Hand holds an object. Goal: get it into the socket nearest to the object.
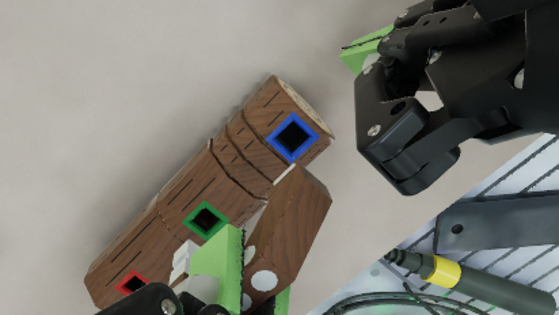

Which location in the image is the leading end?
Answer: x=190, y=248
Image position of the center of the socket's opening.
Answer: x=205, y=221
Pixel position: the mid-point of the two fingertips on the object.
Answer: x=245, y=258
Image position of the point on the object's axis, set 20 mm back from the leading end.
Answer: x=187, y=272
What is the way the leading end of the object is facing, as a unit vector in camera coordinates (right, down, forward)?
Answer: [0.02, -0.49, 0.87]
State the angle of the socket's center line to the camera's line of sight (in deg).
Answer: 32.0°
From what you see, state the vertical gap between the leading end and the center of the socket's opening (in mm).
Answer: 36.1 mm
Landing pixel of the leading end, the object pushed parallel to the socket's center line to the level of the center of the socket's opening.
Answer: x=195, y=213
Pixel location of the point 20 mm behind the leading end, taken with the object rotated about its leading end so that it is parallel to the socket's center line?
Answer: x=187, y=272
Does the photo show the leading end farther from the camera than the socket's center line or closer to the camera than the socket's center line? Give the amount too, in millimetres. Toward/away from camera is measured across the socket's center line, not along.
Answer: Closer, 4.7 mm
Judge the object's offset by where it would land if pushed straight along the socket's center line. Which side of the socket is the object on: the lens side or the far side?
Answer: the lens side
